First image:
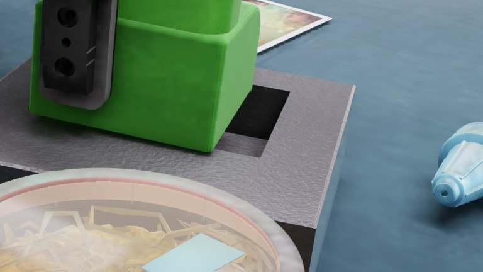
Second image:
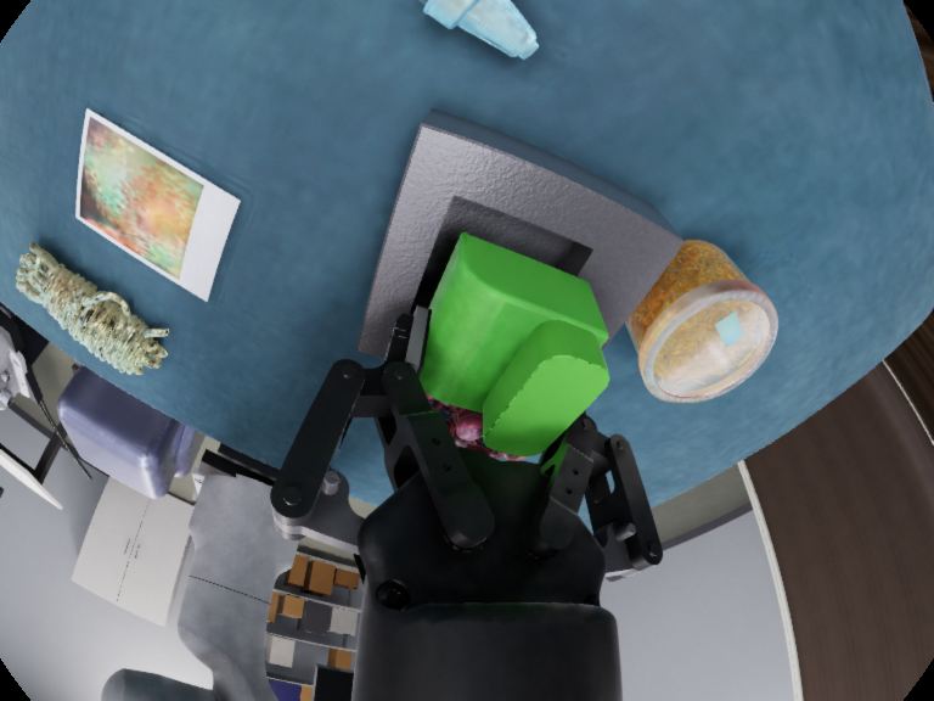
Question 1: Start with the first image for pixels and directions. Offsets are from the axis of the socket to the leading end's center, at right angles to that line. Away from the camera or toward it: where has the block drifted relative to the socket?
Toward it
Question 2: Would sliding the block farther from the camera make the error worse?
No
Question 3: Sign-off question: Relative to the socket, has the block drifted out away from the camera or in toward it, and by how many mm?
In toward the camera, 3.8 mm
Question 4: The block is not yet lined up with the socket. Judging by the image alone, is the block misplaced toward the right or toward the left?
Toward the left
